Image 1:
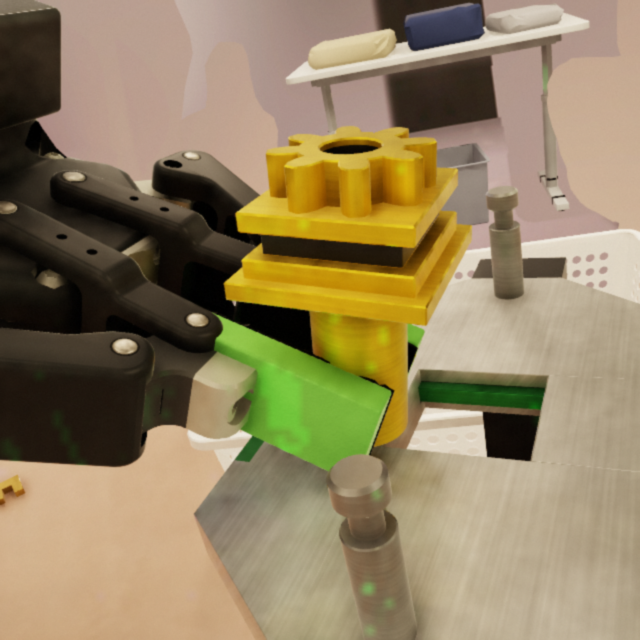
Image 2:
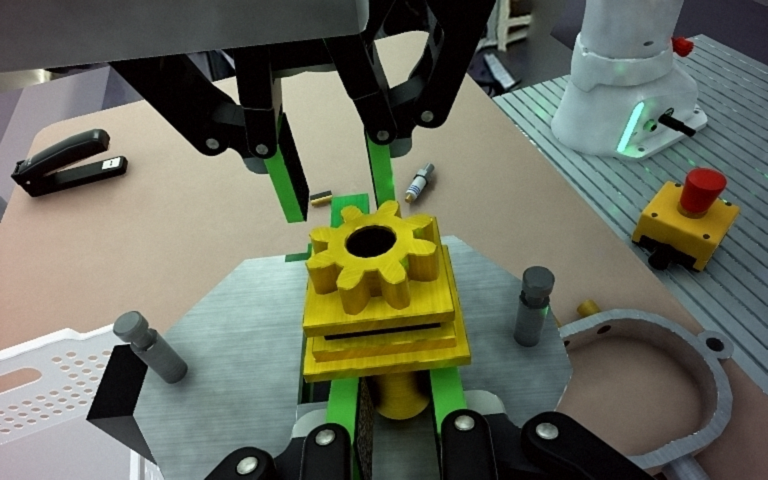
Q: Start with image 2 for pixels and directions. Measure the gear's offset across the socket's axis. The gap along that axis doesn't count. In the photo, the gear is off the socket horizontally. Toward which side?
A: The right side
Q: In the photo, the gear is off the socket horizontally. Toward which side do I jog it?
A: The left side
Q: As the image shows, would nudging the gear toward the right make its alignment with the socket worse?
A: Yes
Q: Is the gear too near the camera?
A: Yes
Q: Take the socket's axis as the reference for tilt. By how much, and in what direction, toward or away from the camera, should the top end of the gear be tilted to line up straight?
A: 7° toward the camera
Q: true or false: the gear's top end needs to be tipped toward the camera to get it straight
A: true
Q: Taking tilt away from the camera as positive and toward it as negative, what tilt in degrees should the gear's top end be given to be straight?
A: -7°
